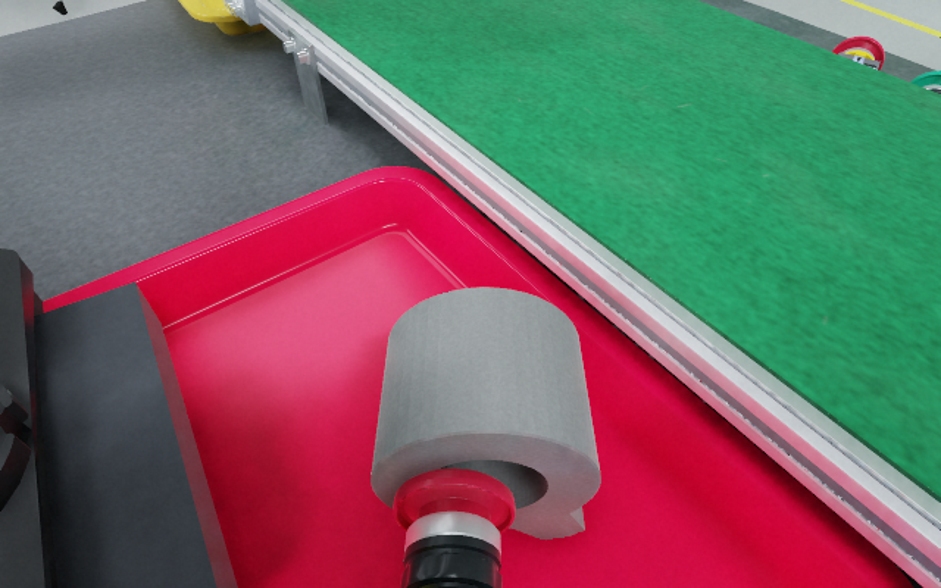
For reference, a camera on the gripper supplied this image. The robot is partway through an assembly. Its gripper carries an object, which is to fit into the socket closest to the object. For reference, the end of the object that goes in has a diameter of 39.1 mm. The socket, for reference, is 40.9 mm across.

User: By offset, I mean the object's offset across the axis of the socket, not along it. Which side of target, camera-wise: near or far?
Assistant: Far.

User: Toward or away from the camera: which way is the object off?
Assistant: Away from the camera
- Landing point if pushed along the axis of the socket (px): [455, 490]

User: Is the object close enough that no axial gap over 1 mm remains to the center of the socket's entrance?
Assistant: Yes
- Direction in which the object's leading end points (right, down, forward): [0.01, -0.66, 0.75]
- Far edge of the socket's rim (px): [484, 512]

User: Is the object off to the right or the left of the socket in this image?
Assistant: The left

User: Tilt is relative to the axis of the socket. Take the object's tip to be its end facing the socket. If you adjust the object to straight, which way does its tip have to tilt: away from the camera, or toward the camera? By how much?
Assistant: Toward the camera, 6.1 degrees

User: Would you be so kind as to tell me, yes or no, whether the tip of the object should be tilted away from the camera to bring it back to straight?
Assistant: No
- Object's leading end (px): [454, 493]
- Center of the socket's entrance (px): [485, 488]
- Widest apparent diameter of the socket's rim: 125 px
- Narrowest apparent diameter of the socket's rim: 53 px
